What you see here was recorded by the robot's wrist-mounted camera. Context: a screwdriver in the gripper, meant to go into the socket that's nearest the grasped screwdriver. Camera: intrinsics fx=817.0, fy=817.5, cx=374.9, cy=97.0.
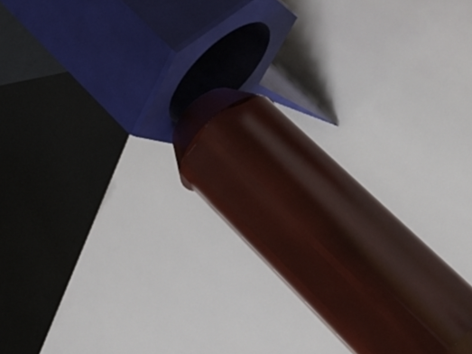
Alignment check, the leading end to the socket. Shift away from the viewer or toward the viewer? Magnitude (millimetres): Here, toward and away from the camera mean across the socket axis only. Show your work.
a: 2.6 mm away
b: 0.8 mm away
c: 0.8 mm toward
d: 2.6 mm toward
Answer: Leading end at (200,115), socket at (221,73)
Gap along the axis ≈ 1.0 mm
Pushed straight in, it lands at (195,110)
Its miss has a component of 7.7 px away from the viewer
Scale that way ≈ 3.0 px/mm
Offset = 7.7 / 3.0 = 2.6 mm
Answer: d

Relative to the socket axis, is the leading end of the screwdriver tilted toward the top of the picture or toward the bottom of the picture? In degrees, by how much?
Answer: 1 deg down

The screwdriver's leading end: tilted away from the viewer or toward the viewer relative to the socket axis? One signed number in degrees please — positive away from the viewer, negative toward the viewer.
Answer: 11

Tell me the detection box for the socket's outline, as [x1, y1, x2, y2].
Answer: [169, 21, 270, 123]

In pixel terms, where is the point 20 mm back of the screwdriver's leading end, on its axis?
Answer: (306,218)

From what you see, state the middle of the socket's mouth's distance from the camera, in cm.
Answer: 10.3 cm

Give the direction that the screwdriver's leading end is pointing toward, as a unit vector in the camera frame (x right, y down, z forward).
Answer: [-0.70, -0.59, 0.40]

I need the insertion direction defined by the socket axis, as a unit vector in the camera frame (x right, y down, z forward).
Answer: [-0.72, -0.66, 0.23]

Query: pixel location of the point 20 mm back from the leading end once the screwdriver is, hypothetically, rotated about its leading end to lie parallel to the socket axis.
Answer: (311,225)
